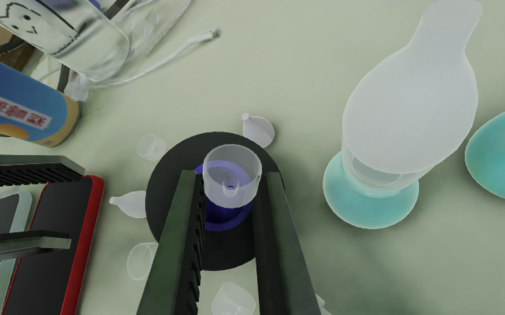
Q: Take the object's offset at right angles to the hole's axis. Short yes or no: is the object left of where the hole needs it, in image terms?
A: No
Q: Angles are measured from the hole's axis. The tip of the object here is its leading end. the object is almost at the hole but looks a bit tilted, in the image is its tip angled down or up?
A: its tip is angled down.
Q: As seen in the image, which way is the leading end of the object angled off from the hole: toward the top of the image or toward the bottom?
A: bottom
